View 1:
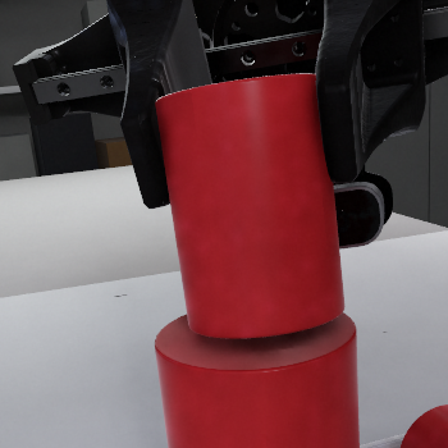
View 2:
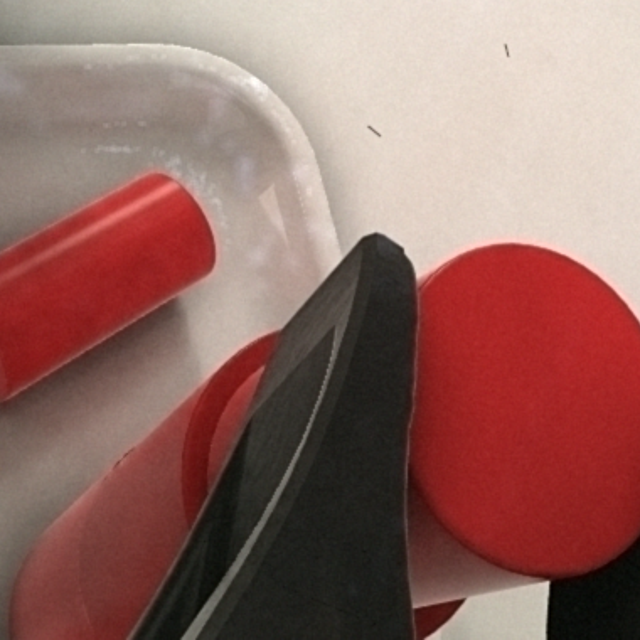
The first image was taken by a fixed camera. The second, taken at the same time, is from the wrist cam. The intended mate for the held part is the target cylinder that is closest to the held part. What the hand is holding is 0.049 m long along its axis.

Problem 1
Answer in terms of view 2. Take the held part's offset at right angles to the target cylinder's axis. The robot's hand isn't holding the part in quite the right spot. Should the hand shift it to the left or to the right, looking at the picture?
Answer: It should shift it to the right.
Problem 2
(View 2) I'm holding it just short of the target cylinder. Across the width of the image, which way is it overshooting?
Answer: To the left.
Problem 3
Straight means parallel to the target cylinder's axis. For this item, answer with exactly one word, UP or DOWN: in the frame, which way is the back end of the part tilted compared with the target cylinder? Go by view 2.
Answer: DOWN
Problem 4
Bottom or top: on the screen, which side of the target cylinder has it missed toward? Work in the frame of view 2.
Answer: bottom
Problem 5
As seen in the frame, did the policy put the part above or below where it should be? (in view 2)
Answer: Below
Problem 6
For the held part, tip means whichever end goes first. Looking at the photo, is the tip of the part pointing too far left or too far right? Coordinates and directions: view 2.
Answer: It's pointing too far left.
